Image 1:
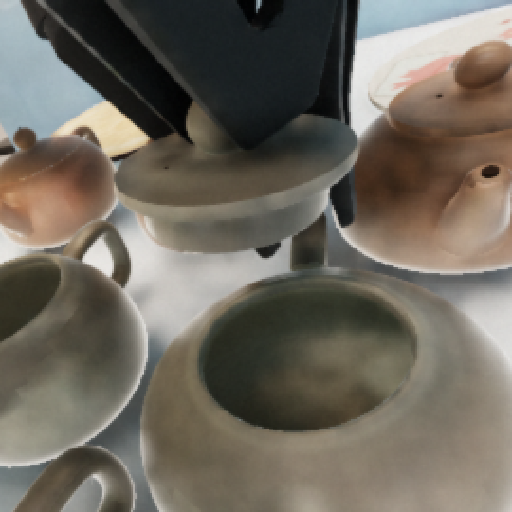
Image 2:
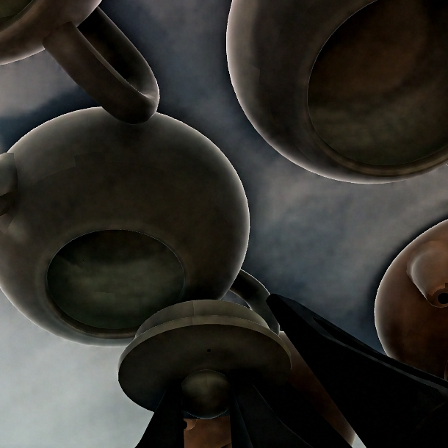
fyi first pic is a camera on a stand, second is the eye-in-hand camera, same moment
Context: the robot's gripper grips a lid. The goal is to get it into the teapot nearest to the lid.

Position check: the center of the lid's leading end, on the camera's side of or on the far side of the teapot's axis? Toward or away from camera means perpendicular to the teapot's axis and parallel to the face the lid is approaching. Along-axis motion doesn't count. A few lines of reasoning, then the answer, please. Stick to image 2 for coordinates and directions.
Image 2: leading end at [202, 340], teapot at [116, 285]
Image 1: leading end at [233, 207], teapot at [296, 343]
Let g be the gap along the axis, d the offset away from image 2's camera, and s the offset to the right in image 2
s ≈ 23.1 mm
In image 2 it looks 13.8 mm out along the axis: 0.68 g + 0.73 d - 0.06 s = 13.8
In image 1 it looks -8.7 mm across the axis (right is positive): 0.88 d - 0.47 s = -8.7
Solving: g = 19.7 mm, d = 2.5 mm
=> far side

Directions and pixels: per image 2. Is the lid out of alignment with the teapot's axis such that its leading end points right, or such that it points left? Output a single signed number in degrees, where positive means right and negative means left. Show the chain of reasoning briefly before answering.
Leading end at [202, 340]
20 mm back along its center line: [207, 409]
If it were straight, that would be at [208, 403]
The difference has a component of 0.9 px left
At about 4.12 px/mm, that's 0.9 / 4.12 = 0.2 mm
Its rear end leans asin(0.2 / 20) = 1° that way, so its leading end points right
=> 1

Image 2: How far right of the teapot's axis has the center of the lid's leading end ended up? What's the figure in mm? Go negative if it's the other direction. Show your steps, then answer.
Leading end at [202, 340], teapot at [116, 285]
Gap along the axis ≈ 19.7 mm
Pushed straight in, it lands at [197, 289]
Its miss has a component of 81.1 px right
Scale that way ≈ 3.51 px/mm
Offset = 81.1 / 3.51 = 23.1 mm
=> 23.1

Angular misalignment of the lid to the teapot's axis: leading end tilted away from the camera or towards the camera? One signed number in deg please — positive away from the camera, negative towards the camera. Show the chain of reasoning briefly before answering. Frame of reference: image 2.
If it were straight, the lid would be seen about 48° from end-on
It's seen about 55° from end-on
Its rear end leans 55 - 48 = 7° away from the camera, so its leading end points towards the camera
=> -7
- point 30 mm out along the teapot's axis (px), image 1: [277, 200]
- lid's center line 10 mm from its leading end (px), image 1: [228, 155]
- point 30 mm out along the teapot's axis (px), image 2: [112, 368]
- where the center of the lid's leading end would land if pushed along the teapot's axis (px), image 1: [250, 283]

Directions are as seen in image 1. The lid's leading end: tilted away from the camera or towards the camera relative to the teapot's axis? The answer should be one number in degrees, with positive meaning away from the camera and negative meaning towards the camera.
-3

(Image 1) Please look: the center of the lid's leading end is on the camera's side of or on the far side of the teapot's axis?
far side
